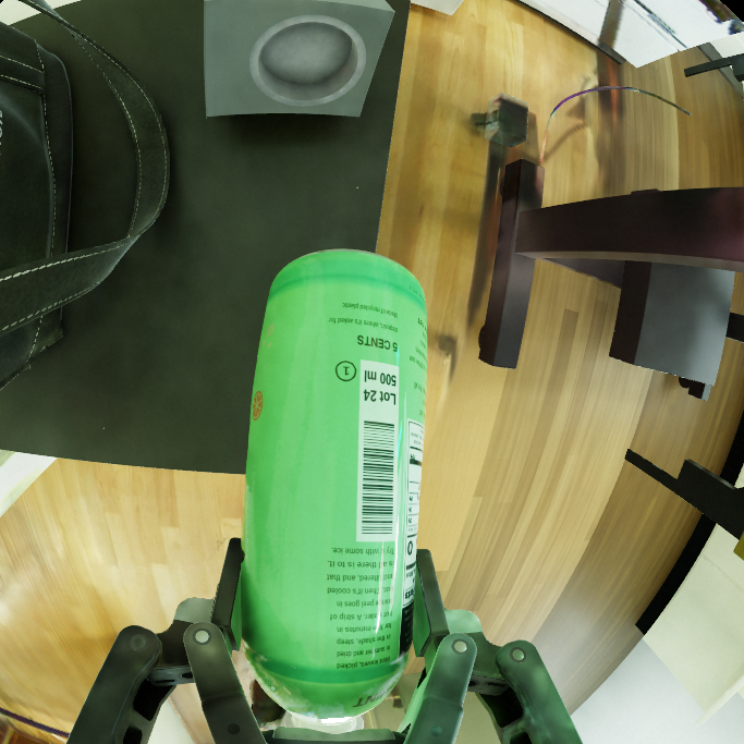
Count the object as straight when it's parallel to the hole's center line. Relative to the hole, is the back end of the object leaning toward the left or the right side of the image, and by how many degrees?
Toward the left side, 13 degrees

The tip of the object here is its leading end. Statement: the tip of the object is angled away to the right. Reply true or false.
true

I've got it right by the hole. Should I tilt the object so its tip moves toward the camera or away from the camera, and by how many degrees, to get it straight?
Tip toward the camera, 3°

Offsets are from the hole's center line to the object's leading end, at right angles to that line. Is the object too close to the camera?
No.

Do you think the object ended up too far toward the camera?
No

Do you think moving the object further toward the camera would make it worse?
No
